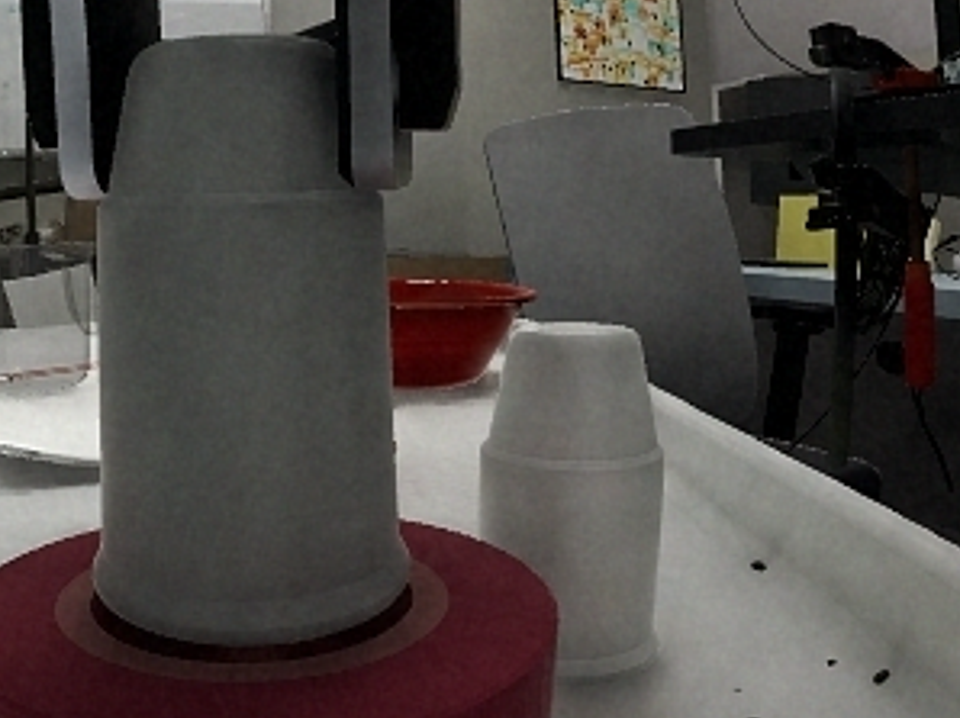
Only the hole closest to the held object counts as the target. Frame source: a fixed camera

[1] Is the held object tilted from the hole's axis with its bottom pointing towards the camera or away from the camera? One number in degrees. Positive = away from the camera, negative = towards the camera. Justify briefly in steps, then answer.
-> If it were straight, the held object would be seen about 70° from end-on
It's seen about 65° from end-on
Its tail end leans 70 - 65 = 5° towards the camera, so its bottom points away from the camera
Final answer: +5
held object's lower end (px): (251, 571)
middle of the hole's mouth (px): (251, 593)
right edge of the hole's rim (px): (411, 586)
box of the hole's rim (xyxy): [90, 542, 413, 663]
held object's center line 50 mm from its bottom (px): (240, 217)
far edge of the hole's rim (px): (249, 543)
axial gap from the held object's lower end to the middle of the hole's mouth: 3.4 mm
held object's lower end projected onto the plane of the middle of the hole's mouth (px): (252, 593)
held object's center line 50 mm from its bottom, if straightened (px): (240, 216)
